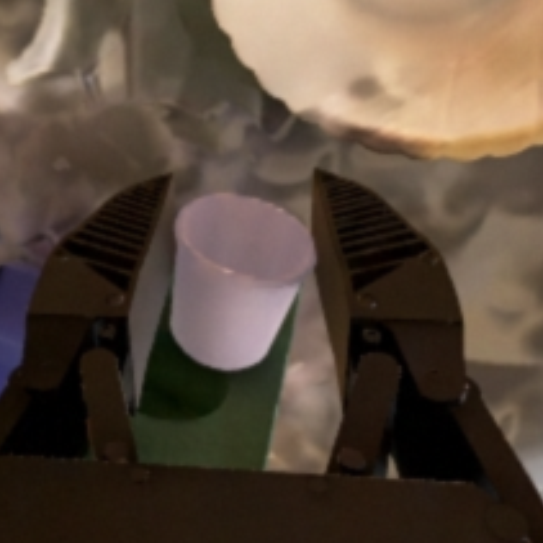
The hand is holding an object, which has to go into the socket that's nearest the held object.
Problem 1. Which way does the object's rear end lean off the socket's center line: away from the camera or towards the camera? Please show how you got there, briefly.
If it were straight, the object would be seen about 56° from end-on
It's seen about 48° from end-on
Its rear end leans 56 - 48 = 8° towards the camera, so its leading end points away from the camera
So: Towards
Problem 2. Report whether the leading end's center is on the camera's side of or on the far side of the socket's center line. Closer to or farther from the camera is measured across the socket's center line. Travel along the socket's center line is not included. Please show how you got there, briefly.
Leading end at (219, 334), socket at (163, 371)
Gap along the axis ≈ 4.0 mm
Pushed straight in, it lands at (216, 345)
Its miss has a component of 39.4 px away from the camera
Scale that way ≈ 2.11 px/mm
Offset = 39.4 / 2.11 = 18.7 mm
So: Far side
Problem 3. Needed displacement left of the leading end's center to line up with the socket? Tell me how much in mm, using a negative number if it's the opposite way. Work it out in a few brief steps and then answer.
Leading end at (219, 334), socket at (163, 371)
Gap along the axis ≈ 4.0 mm
Pushed straight in, it lands at (216, 345)
Its miss has a component of 44.6 px right
Scale that way ≈ 3.44 px/mm
Offset = 44.6 / 3.44 = 13.0 mm
So: 13.0
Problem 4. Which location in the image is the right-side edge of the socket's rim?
(228, 390)
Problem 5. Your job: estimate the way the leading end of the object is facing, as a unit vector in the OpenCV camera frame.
[-0.18, 0.88, 0.44]
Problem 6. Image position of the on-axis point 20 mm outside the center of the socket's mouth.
(178, 311)
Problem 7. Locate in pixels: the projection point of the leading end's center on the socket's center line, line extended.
(166, 359)
